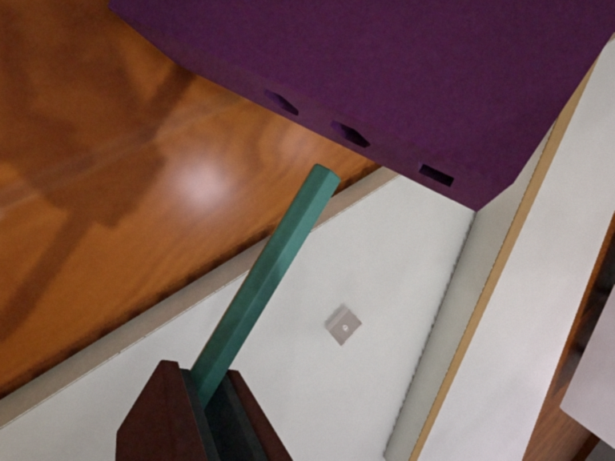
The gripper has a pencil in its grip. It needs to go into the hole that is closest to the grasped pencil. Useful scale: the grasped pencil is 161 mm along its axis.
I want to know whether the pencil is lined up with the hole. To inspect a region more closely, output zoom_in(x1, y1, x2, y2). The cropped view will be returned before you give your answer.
zoom_in(210, 80, 410, 280)
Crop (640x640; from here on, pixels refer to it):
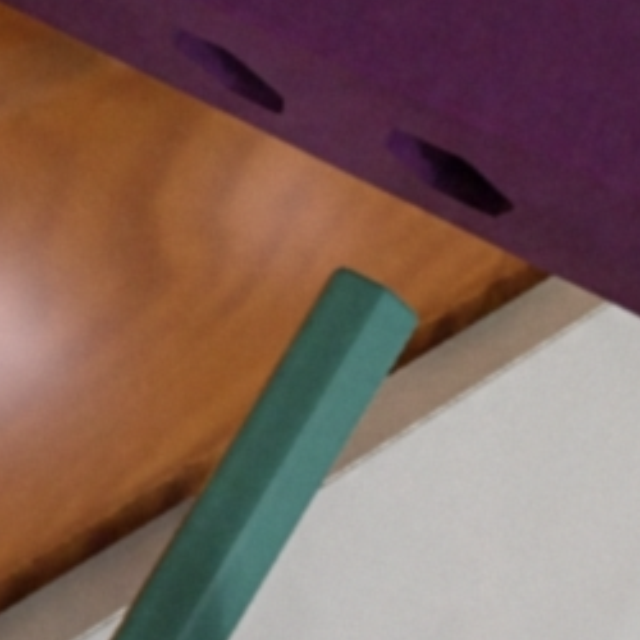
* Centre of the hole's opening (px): [447, 175]
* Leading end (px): [375, 294]
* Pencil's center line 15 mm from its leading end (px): [281, 451]
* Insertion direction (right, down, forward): [0.51, -0.85, -0.10]
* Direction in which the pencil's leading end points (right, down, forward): [0.51, -0.86, 0.03]
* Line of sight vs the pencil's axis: 77°
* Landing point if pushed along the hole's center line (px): [450, 166]

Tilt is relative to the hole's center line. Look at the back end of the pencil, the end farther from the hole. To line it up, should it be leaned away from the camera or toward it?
Away

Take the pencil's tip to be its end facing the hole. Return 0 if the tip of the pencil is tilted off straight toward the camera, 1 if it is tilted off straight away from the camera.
1

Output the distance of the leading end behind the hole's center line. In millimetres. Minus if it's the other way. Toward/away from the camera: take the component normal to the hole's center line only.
-3
